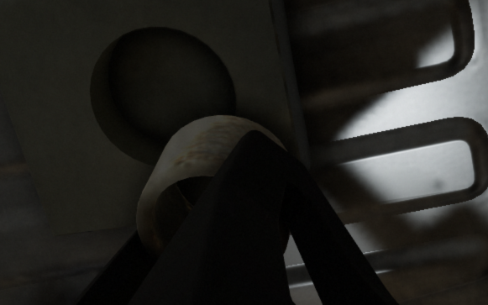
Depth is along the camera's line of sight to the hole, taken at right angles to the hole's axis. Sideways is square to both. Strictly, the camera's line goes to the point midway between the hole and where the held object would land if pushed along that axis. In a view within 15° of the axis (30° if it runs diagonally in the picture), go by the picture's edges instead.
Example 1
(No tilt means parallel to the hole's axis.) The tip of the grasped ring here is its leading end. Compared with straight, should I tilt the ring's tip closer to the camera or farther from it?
Farther from the camera.

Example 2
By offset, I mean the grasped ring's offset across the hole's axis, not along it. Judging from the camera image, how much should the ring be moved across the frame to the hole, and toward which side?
19.5 mm toward the left

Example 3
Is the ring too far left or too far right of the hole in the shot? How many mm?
Right, 19.5 mm

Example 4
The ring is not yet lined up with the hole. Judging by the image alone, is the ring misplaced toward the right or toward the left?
Toward the right

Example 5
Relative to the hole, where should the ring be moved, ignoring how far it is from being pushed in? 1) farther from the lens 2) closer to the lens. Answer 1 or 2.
2

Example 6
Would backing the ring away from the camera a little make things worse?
Yes

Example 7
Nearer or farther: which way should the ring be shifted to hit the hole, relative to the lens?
Nearer
